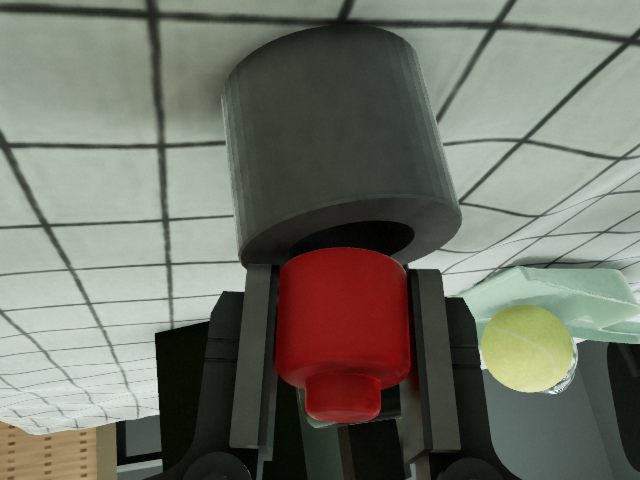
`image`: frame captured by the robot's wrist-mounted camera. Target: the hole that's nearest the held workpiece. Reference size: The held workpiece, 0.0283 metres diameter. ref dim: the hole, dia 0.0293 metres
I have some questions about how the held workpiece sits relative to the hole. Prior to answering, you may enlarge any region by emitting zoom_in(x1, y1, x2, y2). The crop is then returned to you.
zoom_in(190, 160, 510, 480)
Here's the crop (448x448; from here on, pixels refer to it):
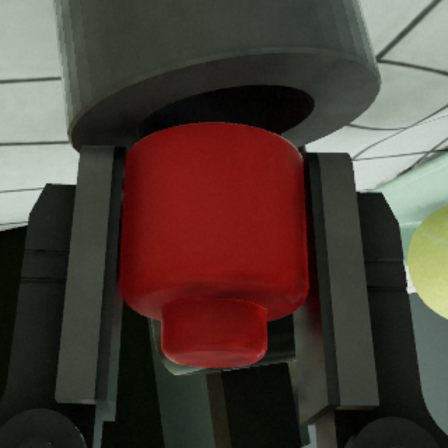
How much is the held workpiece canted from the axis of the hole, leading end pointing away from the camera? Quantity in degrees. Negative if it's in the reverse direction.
+10
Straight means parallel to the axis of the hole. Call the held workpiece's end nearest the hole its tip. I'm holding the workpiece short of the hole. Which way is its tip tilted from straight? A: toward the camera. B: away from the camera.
B
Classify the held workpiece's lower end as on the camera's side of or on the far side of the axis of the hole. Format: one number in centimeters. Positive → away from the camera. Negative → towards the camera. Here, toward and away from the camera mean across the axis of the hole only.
-0.09
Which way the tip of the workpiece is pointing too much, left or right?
It points too much to the right.
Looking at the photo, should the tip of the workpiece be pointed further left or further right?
It should be pointed further left.
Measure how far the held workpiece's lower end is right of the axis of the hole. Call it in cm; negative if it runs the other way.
-0.31
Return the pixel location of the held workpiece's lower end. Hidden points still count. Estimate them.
x=213, y=162
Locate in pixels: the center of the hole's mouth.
x=225, y=122
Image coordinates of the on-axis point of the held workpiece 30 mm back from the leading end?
x=213, y=355
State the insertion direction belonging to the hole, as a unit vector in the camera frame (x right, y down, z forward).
[-0.15, -0.92, 0.35]
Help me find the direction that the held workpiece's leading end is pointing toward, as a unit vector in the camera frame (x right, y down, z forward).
[0.02, -0.87, 0.50]
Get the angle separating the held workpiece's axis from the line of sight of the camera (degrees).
64°
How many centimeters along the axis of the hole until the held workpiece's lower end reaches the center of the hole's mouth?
0.67 cm
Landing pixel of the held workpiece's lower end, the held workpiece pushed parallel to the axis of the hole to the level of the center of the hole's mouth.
x=206, y=123
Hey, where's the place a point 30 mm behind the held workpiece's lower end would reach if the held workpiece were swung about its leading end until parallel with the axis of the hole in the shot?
x=248, y=357
